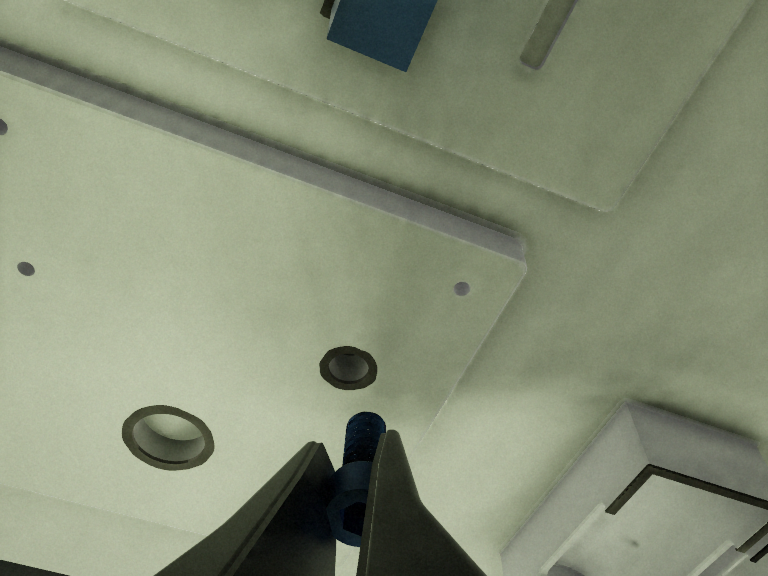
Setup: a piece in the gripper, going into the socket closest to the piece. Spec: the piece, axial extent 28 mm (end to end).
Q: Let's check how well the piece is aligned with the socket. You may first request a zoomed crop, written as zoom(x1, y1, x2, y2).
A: zoom(200, 286, 490, 576)
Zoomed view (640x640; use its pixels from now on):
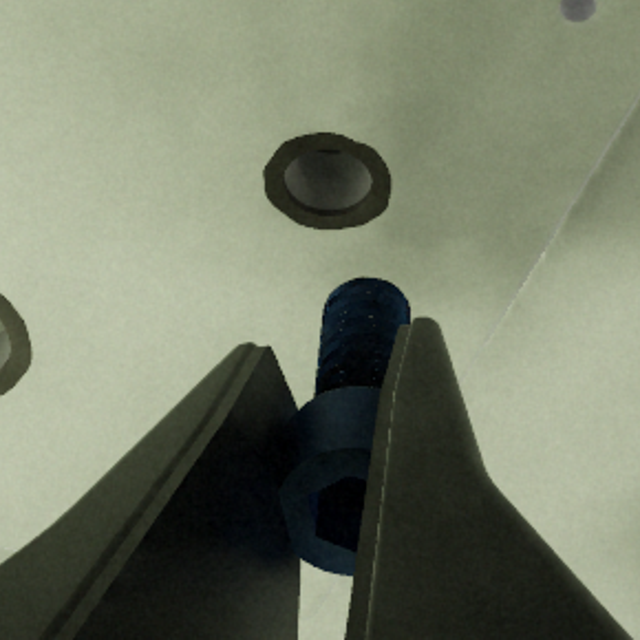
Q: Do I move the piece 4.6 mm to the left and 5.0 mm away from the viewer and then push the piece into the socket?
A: Not yet. That move goes the wrong way. Swing the piece's tail end 12° away from the viewer, pivoting on its leading end. Shift the piece 4.6 mm to the left and 5.0 mm toward the viewer. Then push it straight in.
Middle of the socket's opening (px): [327, 183]
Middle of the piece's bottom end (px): [366, 311]
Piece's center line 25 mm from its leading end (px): [356, 487]
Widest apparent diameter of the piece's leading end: 87 px
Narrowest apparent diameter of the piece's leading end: 74 px
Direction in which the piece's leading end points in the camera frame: [0.01, -0.38, 0.92]
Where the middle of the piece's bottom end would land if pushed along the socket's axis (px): [371, 223]
